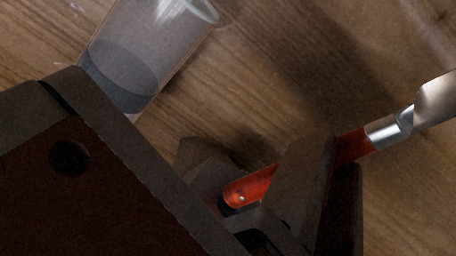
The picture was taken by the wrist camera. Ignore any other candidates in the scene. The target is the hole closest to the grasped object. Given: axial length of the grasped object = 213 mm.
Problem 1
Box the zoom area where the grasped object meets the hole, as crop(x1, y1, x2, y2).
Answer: crop(190, 150, 290, 250)
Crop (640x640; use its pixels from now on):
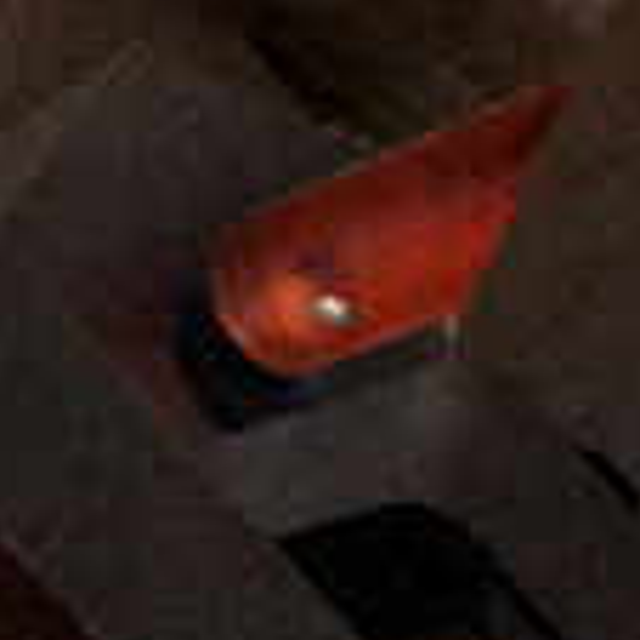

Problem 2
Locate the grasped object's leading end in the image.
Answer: [238, 309]

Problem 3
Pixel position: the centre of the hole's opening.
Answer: [247, 358]

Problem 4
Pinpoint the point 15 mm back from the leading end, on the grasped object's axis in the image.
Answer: [360, 257]

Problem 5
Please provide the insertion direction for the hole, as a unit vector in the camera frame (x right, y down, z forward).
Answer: [-0.61, 0.41, 0.68]

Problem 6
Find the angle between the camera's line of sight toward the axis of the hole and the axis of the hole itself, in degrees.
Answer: 41

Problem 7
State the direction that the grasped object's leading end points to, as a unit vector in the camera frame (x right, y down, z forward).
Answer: [-0.70, 0.43, 0.57]

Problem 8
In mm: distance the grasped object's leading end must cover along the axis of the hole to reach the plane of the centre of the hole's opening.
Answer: 1.5 mm

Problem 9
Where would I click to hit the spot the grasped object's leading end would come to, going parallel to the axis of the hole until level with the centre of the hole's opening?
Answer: [228, 314]

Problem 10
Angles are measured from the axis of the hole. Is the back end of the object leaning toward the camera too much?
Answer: No

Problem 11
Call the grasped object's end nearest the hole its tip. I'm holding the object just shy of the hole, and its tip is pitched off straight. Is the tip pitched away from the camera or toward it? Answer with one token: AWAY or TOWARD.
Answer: TOWARD

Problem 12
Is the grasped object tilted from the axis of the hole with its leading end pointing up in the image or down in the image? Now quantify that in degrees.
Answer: 1° down

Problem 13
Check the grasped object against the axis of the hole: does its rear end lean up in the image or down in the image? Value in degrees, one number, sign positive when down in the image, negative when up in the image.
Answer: -1

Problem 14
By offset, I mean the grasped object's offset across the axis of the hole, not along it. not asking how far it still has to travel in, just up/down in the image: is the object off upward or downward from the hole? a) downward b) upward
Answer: b

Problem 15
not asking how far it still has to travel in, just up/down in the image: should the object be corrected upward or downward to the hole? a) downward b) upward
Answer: a
